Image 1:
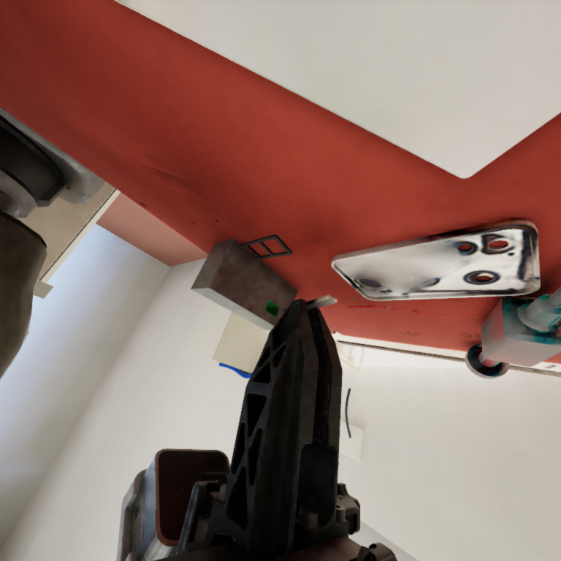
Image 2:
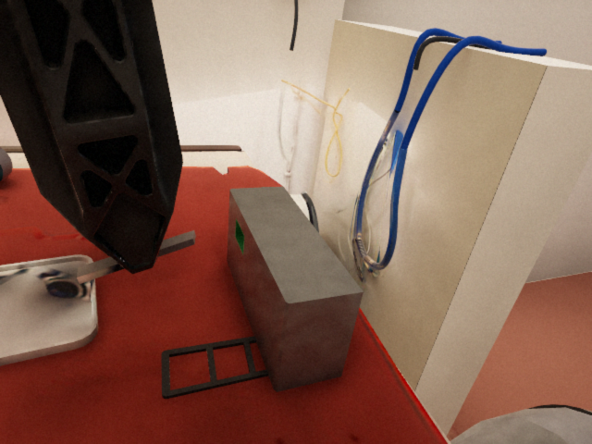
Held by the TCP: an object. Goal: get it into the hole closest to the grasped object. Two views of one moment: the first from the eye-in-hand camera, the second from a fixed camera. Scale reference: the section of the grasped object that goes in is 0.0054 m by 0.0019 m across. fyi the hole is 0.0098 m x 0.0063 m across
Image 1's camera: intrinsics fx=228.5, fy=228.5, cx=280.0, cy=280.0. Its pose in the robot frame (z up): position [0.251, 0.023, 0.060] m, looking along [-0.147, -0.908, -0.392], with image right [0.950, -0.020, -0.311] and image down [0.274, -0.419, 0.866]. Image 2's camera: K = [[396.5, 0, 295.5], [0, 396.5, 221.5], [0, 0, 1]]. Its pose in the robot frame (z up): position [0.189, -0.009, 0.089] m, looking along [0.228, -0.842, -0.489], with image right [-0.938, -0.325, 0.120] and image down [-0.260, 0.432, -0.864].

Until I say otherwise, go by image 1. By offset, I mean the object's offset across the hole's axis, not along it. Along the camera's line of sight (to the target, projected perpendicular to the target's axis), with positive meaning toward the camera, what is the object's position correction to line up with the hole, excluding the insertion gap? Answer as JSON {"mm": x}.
{"mm": -3.6}

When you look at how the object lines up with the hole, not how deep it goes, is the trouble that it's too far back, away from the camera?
No

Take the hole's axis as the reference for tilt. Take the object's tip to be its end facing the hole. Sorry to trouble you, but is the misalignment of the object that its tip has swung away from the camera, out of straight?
Yes

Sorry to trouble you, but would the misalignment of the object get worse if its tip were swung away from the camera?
Yes

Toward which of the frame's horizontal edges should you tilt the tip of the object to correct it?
Toward the top edge

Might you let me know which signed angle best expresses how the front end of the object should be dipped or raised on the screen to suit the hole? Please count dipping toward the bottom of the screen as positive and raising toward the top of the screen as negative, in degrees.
-13.2°

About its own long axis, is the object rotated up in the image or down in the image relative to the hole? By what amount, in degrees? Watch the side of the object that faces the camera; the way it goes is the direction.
Hard to tell from this view: probably between 13.0 degrees up and 22.0 degrees down. I'd look again from closer, or from another side.

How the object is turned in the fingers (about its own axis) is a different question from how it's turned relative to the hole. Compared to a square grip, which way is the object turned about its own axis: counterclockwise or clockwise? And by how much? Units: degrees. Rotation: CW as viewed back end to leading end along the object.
Can't tell exactly from this view: somewhere between 1.0 degrees counterclockwise and 36.0 degrees counterclockwise. I'd look again from closer, or from another side.
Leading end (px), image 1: (284,312)
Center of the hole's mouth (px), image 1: (272,308)
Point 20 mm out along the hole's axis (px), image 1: (299,309)
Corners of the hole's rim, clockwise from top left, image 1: (268,300), (279,307), (276,317), (265,310)
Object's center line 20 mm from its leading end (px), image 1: (314,304)
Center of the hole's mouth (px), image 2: (239,236)
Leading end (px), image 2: (197,235)
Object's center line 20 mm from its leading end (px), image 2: (123,259)
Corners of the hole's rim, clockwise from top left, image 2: (236,219), (244,236), (242,253), (235,236)
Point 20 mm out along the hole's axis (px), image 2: (170,242)
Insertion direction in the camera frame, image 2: [0.93, -0.07, 0.36]
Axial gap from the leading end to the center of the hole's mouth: 13.0 mm
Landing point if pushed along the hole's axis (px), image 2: (242,232)
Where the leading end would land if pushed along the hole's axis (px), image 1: (267,311)
